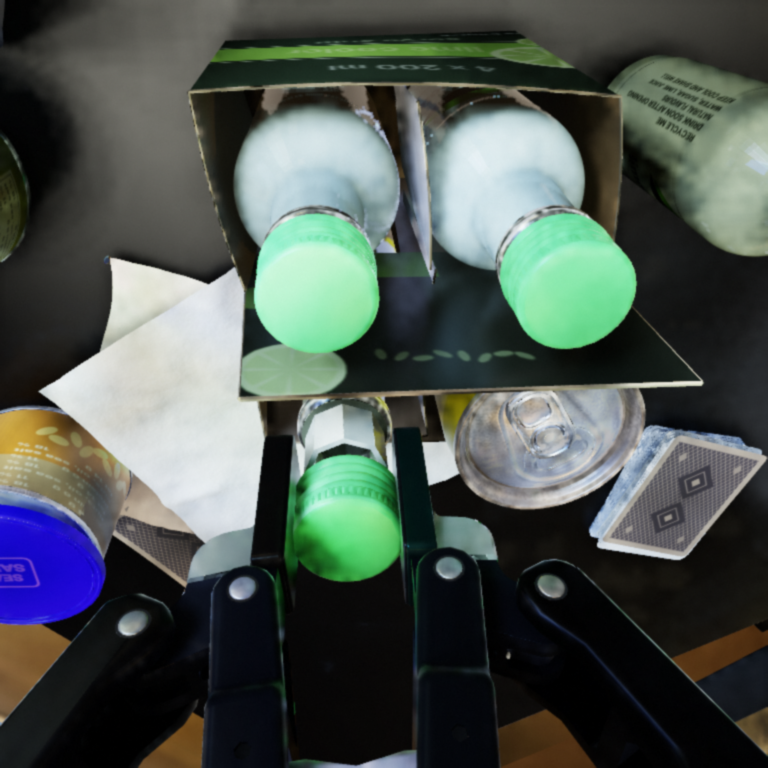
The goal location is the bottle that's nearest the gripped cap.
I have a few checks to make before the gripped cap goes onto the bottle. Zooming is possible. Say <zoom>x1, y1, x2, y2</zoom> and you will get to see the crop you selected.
<zoom>210, 380, 420, 590</zoom>
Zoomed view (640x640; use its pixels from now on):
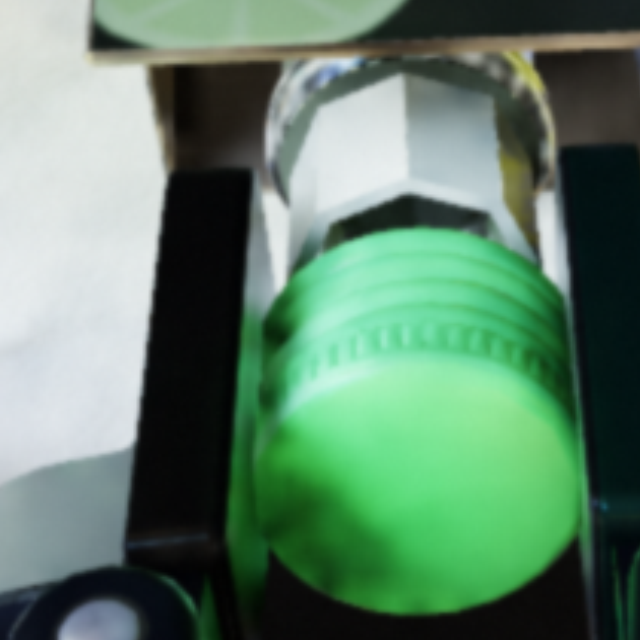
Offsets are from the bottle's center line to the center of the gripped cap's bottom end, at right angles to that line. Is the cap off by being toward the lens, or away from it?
Away from the lens, 4.1 mm.
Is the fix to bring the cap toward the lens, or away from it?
Toward the lens, 4.1 mm.
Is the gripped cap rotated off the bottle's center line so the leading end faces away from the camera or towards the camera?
Away
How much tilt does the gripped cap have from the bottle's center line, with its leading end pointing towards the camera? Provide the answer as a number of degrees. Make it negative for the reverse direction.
-5
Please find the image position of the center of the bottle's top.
[415, 275]
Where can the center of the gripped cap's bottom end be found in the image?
[419, 349]
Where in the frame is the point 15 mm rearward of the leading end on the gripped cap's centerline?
[422, 477]
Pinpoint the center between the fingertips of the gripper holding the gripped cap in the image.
[415, 249]
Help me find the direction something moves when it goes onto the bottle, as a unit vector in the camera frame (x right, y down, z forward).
[-0.07, -0.56, 0.83]
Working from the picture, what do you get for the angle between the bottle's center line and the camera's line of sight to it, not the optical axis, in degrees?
42°
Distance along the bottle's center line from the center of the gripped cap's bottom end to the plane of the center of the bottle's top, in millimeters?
4.2 mm
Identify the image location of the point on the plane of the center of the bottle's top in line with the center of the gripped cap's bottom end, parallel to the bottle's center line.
[417, 313]
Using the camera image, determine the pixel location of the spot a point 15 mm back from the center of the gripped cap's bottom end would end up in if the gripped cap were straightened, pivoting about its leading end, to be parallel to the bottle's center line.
[424, 491]
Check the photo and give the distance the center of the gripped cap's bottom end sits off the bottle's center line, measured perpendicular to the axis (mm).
4.1 mm
